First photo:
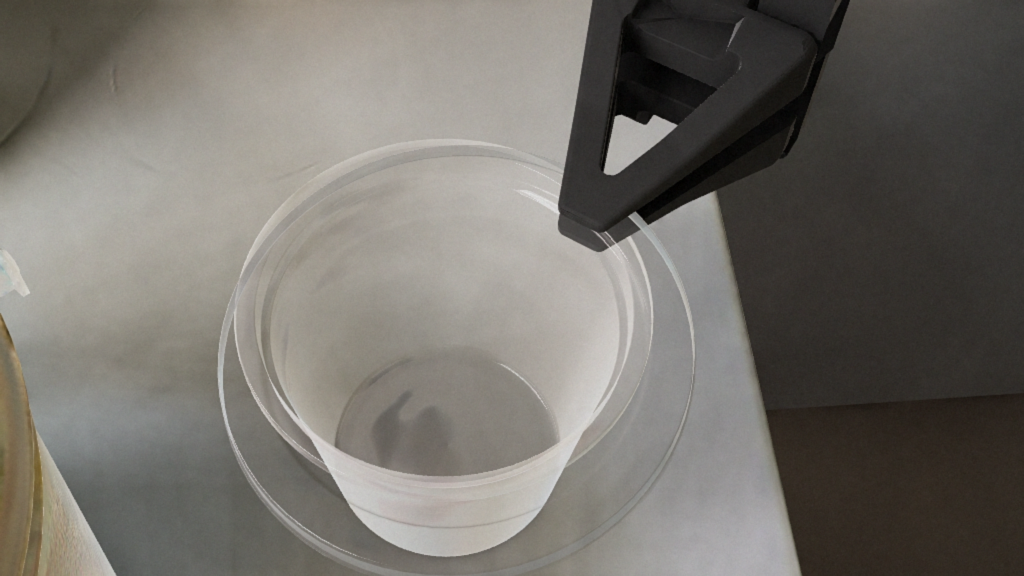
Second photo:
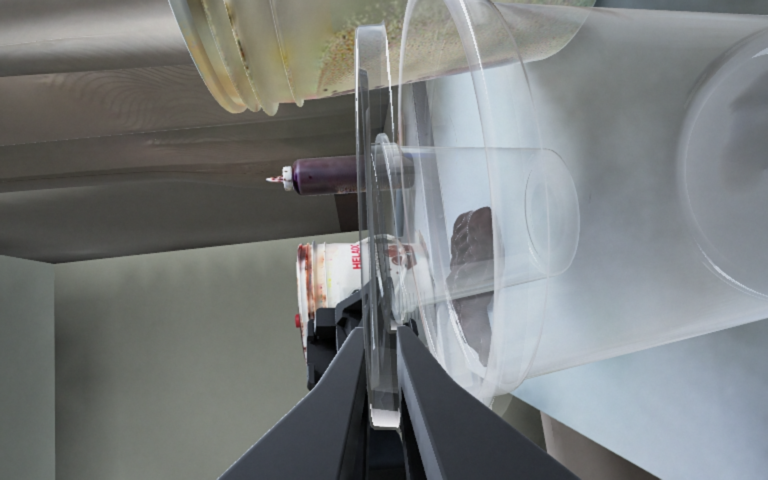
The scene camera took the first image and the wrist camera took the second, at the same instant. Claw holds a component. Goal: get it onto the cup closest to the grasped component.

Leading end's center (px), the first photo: (457, 347)
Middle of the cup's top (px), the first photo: (446, 297)
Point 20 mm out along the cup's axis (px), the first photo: (445, 258)
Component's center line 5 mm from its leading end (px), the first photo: (456, 339)
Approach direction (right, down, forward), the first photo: [-0.05, 0.53, 0.85]
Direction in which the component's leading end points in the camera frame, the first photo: [0.03, 0.49, 0.87]
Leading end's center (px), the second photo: (388, 228)
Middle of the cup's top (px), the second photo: (430, 204)
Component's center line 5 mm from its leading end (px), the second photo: (373, 229)
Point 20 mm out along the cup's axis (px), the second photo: (361, 211)
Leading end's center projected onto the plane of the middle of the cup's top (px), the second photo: (420, 225)
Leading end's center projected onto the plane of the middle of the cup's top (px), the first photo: (457, 366)

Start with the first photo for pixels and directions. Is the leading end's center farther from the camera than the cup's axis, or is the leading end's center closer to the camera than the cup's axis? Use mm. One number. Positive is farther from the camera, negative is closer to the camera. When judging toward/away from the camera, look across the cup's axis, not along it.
-22.4

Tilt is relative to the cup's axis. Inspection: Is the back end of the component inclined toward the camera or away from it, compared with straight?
The back end is inclined 3° toward the camera.

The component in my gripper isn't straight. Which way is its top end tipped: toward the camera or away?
Toward the camera.

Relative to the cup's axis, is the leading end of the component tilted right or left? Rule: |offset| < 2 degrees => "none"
Right

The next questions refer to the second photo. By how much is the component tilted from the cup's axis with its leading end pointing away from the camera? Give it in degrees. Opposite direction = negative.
-4

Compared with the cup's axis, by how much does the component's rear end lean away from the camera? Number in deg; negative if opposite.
4
